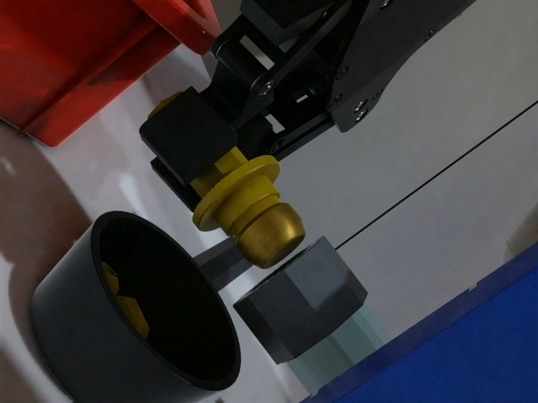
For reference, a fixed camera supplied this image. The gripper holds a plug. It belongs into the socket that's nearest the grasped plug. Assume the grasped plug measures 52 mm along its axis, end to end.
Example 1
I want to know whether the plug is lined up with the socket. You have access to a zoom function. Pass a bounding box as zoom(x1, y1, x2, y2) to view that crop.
zoom(170, 120, 380, 330)
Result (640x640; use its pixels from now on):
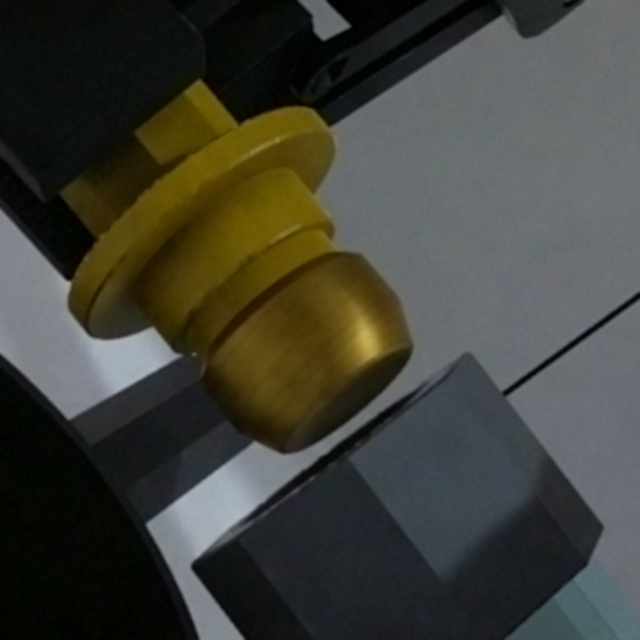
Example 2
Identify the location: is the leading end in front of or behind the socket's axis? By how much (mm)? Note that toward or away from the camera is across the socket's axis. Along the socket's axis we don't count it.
Can't tell exactly from this view: somewhere between 12.0 mm in front and 2.0 mm behind. I'd look again from closer, or from another side.
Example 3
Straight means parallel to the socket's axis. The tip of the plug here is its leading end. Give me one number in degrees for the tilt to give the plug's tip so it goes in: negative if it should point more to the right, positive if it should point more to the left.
+2°
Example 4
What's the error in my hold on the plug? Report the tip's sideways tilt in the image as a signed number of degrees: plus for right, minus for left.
2°
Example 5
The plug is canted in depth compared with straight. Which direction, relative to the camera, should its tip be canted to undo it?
Away from the camera
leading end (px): [348, 401]
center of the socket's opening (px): [329, 457]
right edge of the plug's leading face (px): [420, 342]
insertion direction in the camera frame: [0.61, 0.80, -0.03]
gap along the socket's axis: 3.1 mm
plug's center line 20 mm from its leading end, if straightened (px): [208, 216]
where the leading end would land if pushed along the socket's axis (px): [370, 429]
